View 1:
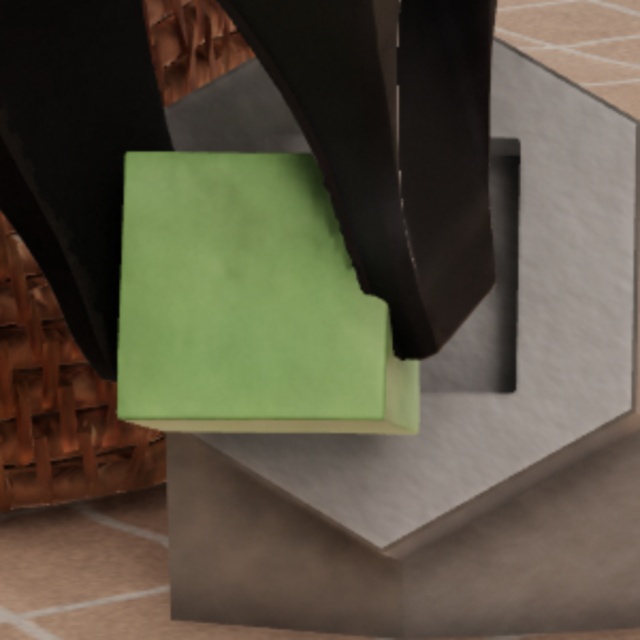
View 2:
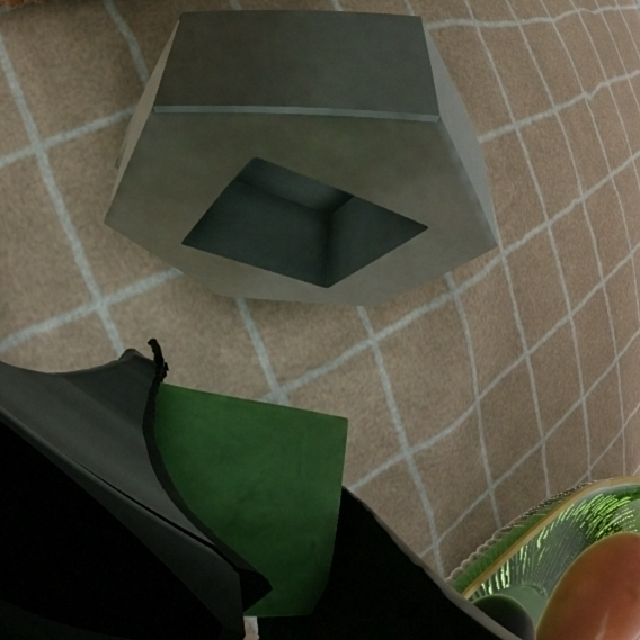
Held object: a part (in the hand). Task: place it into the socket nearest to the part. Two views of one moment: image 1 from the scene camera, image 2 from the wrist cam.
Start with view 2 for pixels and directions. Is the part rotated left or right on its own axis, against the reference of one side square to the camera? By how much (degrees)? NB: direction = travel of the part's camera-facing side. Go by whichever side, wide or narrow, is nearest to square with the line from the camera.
20° right
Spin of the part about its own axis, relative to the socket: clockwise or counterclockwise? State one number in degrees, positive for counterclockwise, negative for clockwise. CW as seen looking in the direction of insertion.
0
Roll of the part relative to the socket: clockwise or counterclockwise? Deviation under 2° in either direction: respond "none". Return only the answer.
none
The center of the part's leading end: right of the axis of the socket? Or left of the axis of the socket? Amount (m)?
0.0112 m left
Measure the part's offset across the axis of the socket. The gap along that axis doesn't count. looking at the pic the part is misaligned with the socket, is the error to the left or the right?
to the left
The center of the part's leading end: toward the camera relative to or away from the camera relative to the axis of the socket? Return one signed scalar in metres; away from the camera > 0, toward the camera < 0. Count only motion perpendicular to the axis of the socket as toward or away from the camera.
0.0051
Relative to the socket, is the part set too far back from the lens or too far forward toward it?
Too far back from the lens, 5.1 mm.
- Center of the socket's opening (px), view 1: (387, 263)
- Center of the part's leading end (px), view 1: (292, 306)
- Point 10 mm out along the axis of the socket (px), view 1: (378, 256)
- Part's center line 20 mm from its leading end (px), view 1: (269, 293)
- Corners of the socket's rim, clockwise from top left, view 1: (261, 135), (521, 136), (516, 394), (254, 391)
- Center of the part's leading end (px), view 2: (215, 406)
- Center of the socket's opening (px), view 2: (297, 235)
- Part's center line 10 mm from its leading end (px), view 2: (207, 460)
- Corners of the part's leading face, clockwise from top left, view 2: (105, 395), (144, 371), (350, 413), (260, 426)
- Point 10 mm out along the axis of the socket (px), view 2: (293, 283)
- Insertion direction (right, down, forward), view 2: [0.15, -0.88, 0.44]
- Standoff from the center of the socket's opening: 0.0335 m
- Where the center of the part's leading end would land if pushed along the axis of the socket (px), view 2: (239, 241)
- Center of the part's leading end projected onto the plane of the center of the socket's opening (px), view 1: (327, 328)
